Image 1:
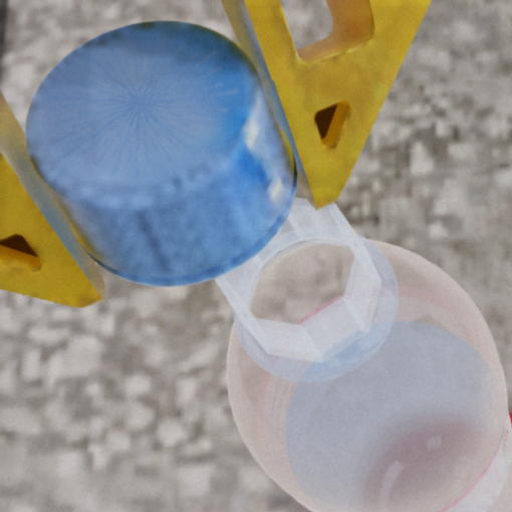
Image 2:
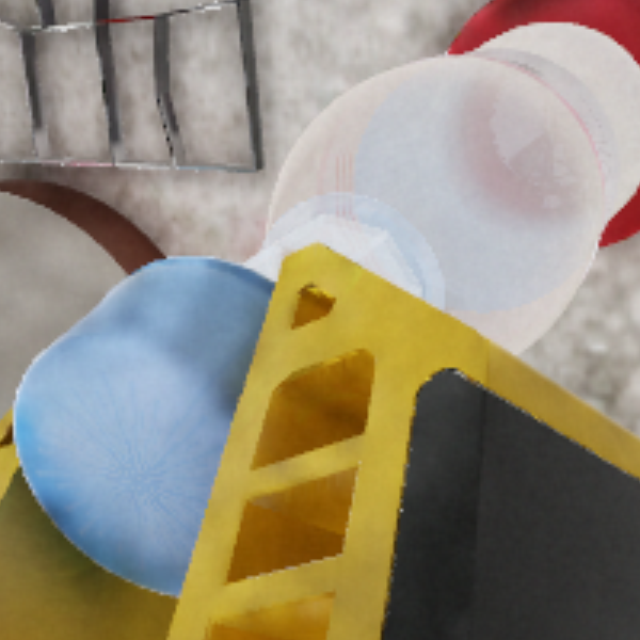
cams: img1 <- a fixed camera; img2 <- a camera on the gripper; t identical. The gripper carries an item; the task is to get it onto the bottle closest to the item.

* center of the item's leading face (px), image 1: (187, 194)
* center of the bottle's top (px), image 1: (289, 261)
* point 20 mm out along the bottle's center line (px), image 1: (255, 209)
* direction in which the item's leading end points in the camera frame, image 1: [0.06, 0.46, 0.89]
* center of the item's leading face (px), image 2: (224, 385)
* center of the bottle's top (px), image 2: (303, 328)
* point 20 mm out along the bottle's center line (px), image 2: (243, 376)
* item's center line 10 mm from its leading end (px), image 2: (181, 432)
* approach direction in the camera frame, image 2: [0.40, -0.32, 0.86]
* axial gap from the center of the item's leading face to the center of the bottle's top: 35 mm
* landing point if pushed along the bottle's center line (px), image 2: (335, 297)
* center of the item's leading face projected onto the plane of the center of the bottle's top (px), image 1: (258, 289)
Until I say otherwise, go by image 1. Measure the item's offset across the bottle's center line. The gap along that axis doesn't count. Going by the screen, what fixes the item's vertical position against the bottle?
Bring it higher
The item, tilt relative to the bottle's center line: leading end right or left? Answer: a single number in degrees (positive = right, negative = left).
-1
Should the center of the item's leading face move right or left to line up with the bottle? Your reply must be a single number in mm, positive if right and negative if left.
5
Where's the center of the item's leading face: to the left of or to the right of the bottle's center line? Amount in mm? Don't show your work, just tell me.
5 mm left
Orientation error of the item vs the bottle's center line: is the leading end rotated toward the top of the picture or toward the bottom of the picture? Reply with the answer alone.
down
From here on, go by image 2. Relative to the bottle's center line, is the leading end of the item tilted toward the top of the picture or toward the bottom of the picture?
up
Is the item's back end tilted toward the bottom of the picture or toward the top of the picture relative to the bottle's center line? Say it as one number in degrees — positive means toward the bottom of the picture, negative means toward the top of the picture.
9
